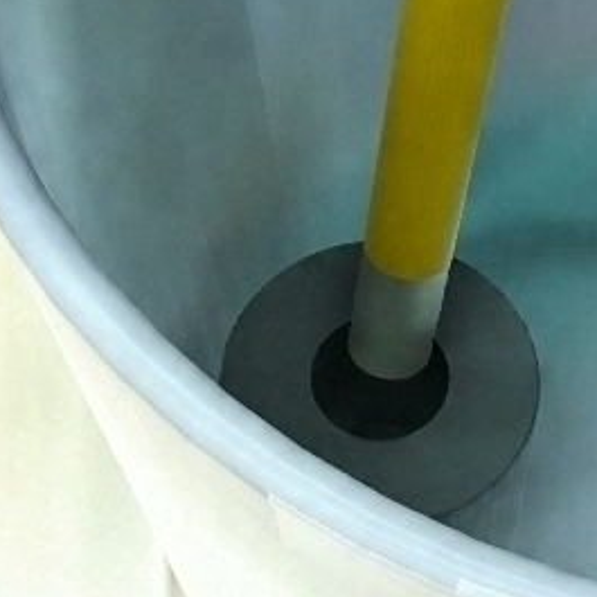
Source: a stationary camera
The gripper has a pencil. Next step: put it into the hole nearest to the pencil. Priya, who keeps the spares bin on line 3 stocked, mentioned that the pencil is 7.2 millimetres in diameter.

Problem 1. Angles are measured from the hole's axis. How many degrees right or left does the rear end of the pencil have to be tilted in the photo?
6° left.

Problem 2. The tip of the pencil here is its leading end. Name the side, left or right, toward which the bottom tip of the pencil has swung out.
left

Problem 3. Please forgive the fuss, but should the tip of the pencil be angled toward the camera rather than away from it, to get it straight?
No

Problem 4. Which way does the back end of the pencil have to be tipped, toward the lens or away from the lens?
Toward the lens
